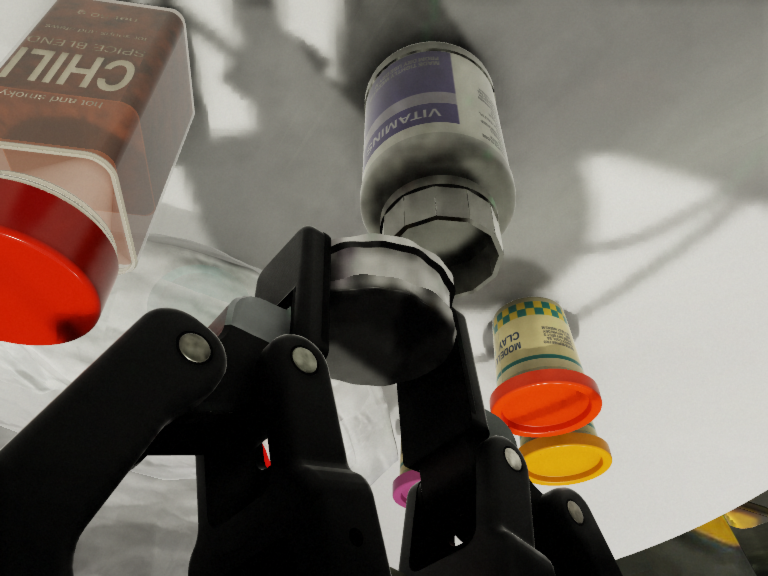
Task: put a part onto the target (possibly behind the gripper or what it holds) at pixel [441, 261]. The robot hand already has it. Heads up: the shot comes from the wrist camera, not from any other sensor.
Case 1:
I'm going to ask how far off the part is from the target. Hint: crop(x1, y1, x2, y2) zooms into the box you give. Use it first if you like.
crop(160, 0, 620, 460)
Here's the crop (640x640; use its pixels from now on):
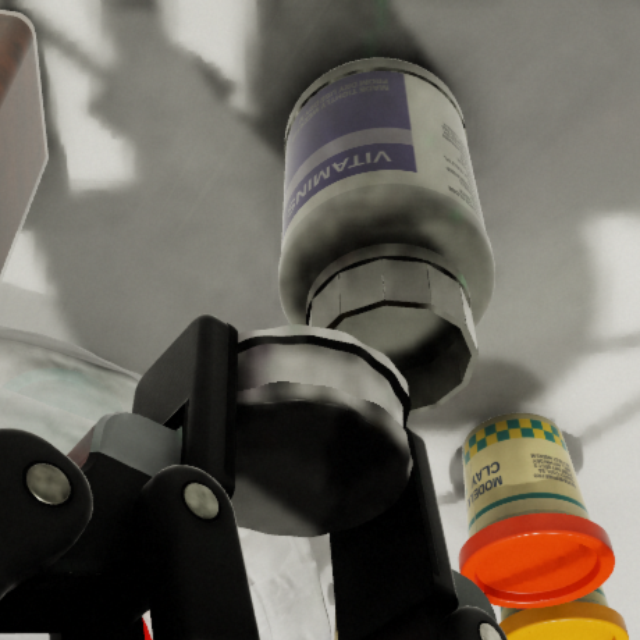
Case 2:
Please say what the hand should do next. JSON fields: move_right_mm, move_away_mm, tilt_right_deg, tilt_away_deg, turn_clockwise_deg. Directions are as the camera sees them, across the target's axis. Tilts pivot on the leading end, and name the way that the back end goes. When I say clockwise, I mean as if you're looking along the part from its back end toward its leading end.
{"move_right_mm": 18.2, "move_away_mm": 9.7, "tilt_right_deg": 1, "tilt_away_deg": 0, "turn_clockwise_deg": 0}
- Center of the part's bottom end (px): (295, 407)
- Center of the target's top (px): (392, 363)
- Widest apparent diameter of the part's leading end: 227 px
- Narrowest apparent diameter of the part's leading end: 149 px
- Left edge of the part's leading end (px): (182, 409)
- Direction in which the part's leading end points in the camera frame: [0.02, -0.75, 0.66]
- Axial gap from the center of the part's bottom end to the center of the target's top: 19.0 mm
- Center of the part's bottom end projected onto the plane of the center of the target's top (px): (297, 331)
